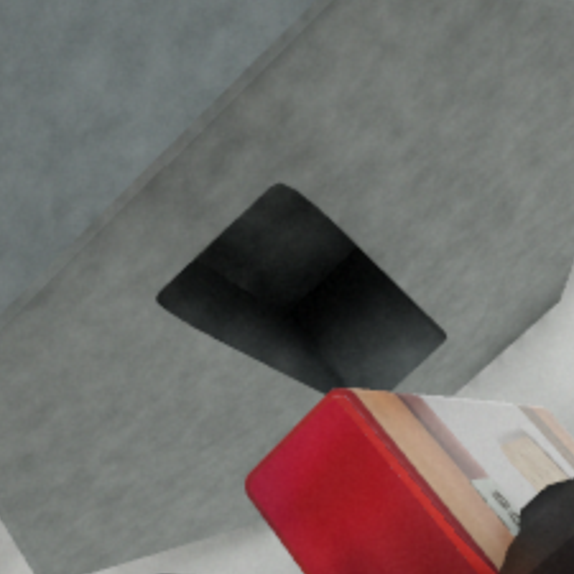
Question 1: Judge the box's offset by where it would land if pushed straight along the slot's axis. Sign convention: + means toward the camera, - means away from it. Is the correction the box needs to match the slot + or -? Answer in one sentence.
The correction is -.

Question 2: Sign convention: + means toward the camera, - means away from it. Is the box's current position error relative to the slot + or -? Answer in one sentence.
The error is +.

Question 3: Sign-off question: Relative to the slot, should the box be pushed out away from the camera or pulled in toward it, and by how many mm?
Out away from the camera, 8.3 mm

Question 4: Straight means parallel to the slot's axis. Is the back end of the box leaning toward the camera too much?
No

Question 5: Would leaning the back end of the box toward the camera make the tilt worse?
No

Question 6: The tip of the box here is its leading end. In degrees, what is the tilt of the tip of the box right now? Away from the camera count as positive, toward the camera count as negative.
-2°
